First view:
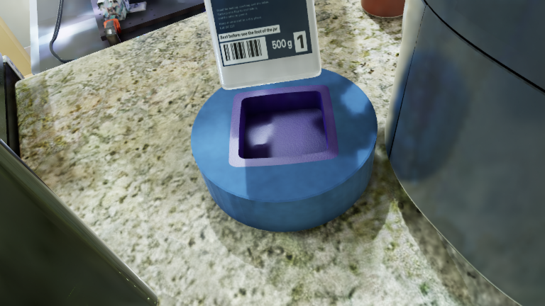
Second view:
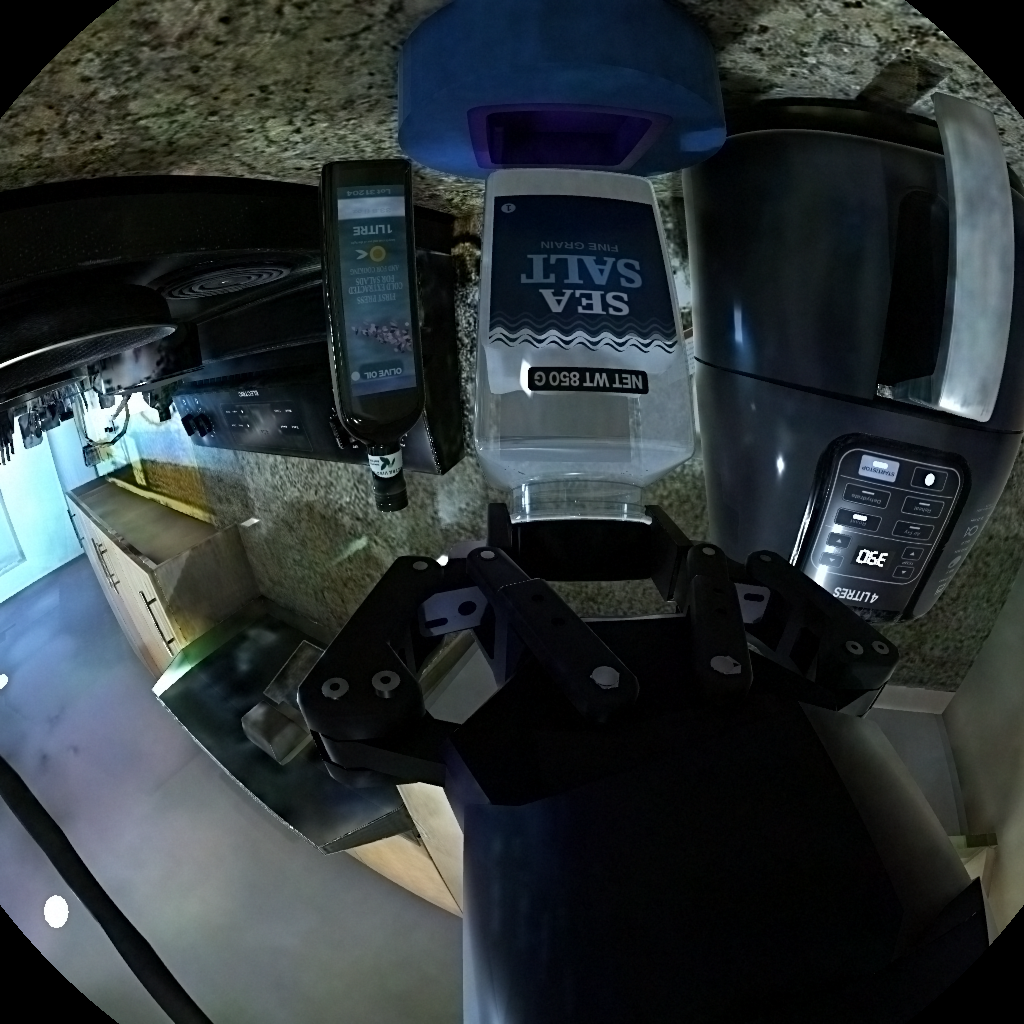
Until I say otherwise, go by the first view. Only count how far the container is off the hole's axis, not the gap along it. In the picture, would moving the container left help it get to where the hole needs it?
No

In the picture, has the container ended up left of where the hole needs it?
Yes

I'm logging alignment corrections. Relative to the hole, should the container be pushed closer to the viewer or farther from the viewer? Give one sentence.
It should be pushed closer to the viewer.

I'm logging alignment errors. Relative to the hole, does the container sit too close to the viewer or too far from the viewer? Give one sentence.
It sits too far from the viewer.

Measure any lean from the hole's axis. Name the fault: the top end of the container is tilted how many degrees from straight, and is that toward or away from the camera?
32 degrees away from the camera

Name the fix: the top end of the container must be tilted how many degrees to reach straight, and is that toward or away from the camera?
32 degrees toward the camera
